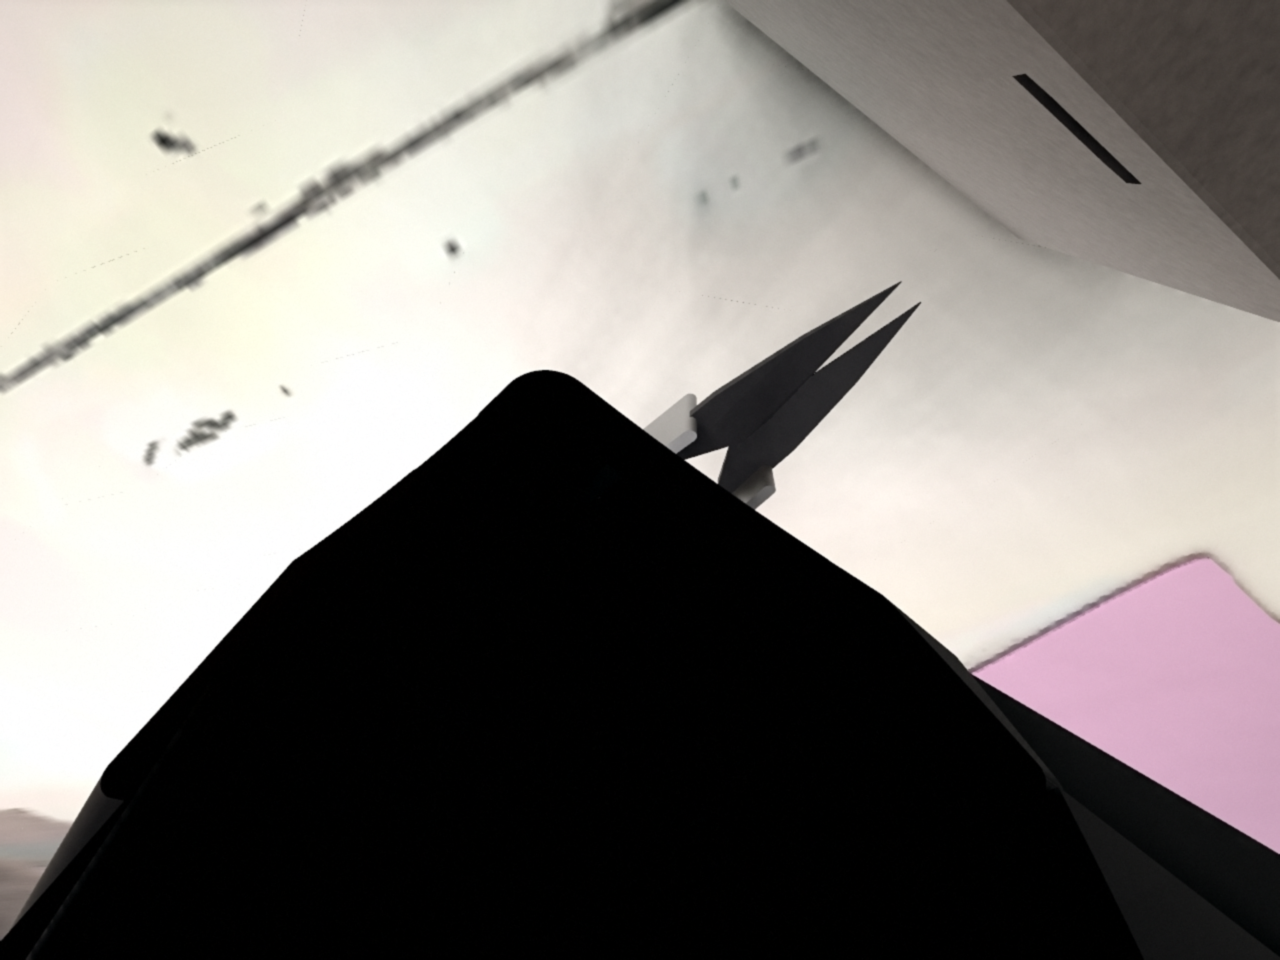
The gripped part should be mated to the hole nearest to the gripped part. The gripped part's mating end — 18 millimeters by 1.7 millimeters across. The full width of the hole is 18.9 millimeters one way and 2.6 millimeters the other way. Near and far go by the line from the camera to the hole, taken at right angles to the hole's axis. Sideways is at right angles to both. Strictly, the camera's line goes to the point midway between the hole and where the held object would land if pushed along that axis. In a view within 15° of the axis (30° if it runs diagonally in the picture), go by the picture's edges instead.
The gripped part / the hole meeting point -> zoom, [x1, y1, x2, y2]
[500, 0, 1260, 760]
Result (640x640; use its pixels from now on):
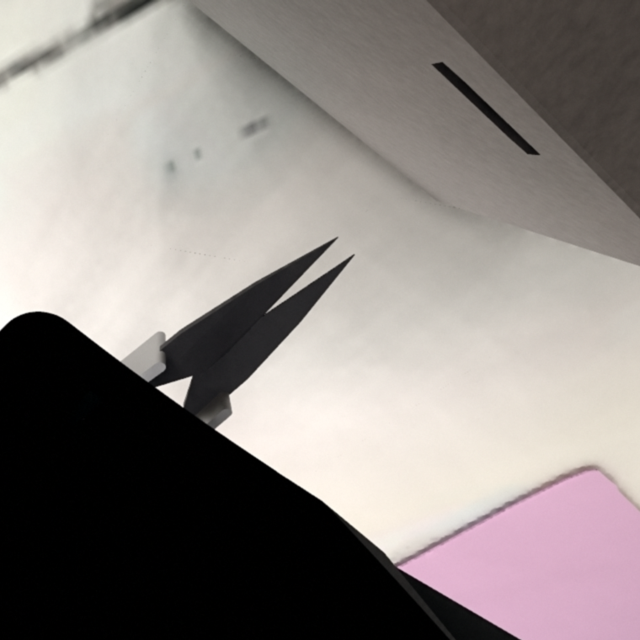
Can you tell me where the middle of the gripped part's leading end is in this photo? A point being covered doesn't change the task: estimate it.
(346, 245)
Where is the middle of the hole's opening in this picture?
(488, 111)
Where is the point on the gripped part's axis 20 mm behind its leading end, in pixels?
(240, 333)
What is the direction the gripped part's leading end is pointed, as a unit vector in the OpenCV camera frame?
[0.60, -0.55, -0.58]
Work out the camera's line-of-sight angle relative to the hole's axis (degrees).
74°
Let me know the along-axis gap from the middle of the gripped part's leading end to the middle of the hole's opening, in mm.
19.3 mm
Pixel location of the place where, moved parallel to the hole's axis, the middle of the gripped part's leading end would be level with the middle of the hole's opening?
(470, 101)
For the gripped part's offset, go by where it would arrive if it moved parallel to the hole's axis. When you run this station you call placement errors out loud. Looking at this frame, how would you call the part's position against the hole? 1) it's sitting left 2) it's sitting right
1
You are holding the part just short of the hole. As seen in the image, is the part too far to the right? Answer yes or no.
No
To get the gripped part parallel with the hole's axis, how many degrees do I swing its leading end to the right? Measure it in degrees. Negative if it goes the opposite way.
-12
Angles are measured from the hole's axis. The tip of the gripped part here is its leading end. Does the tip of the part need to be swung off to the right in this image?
No.
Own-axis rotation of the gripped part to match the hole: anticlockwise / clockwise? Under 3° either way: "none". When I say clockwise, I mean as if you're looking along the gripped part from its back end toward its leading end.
Anticlockwise
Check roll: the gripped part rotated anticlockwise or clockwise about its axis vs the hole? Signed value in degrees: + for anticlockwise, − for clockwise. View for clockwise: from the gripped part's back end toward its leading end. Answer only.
-5
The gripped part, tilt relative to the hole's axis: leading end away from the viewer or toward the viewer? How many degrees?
Toward, 1°
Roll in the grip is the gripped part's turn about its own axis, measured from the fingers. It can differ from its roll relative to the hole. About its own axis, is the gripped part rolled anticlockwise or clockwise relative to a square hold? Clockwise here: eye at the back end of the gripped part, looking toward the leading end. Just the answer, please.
Clockwise
